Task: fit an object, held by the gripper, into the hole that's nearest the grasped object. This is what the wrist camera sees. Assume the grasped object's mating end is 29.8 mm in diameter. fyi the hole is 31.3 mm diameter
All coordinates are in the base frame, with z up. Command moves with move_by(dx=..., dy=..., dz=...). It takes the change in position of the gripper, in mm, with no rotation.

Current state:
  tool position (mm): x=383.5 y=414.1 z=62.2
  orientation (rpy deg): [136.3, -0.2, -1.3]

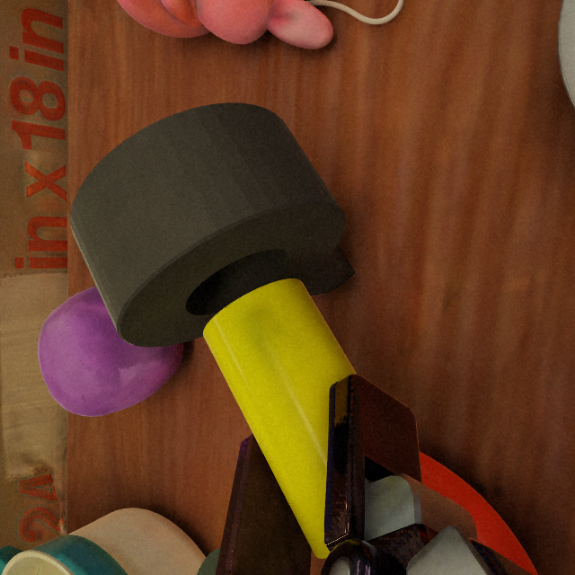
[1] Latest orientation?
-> [136.3, -0.2, -1.3]

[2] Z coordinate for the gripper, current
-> 62.2 mm

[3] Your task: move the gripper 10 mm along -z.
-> move_by(dx=0.0, dy=0.0, dz=-10.0)
